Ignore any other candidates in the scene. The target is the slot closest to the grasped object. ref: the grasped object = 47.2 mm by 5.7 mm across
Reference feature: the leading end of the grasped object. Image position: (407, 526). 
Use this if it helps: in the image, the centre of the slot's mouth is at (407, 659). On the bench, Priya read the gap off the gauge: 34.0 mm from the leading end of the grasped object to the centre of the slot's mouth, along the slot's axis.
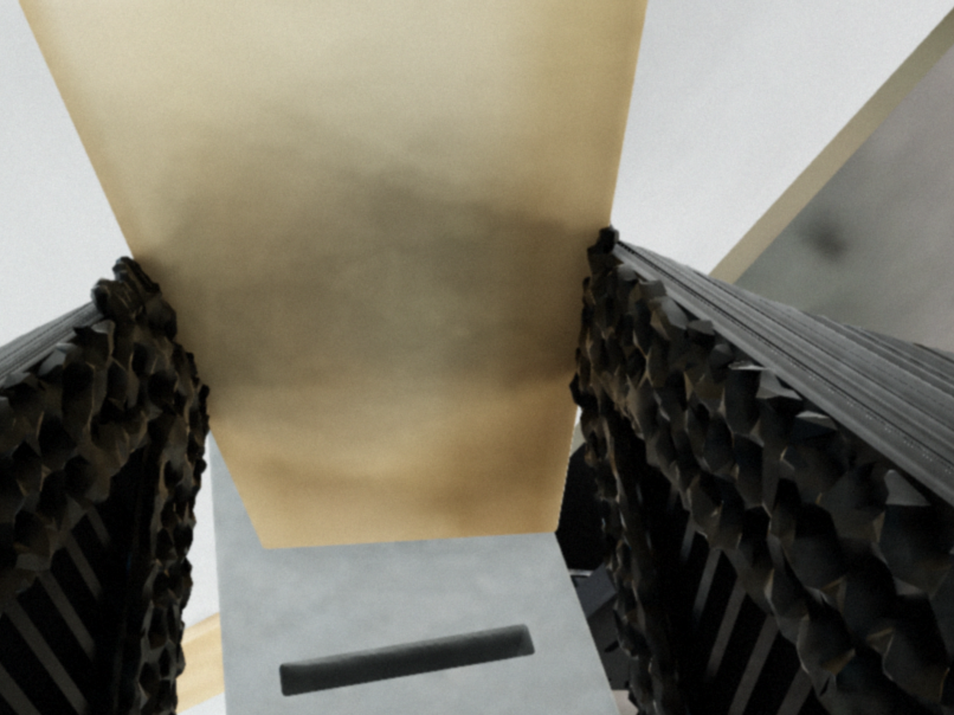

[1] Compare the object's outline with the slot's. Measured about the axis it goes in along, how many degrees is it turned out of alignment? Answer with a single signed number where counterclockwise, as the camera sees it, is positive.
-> -9 degrees
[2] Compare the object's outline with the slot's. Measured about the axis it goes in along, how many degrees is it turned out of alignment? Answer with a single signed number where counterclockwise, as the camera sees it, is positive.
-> -9 degrees
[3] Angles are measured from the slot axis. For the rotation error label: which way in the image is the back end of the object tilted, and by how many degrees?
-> Left, 5°
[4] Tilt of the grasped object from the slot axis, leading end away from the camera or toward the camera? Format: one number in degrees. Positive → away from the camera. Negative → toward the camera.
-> 5
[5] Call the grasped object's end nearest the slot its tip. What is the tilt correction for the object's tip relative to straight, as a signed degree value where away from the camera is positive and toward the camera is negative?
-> -5°
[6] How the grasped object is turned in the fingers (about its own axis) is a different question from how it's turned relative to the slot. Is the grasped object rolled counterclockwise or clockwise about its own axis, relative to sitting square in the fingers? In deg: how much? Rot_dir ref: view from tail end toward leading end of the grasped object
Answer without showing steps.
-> 0°
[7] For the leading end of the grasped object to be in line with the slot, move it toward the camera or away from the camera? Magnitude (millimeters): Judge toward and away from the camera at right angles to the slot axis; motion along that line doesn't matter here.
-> 7 mm toward
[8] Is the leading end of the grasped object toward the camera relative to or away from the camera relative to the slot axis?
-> away
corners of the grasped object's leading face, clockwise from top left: (264, 520), (553, 502), (557, 534), (262, 551)
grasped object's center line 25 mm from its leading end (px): (396, 439)
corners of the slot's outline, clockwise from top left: (278, 664), (526, 623), (536, 654), (282, 697)
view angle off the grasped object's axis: 29°
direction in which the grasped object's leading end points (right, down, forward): [0.09, 0.55, 0.83]
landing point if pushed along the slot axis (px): (403, 625)
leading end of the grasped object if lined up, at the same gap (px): (412, 564)
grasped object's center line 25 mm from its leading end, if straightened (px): (411, 426)
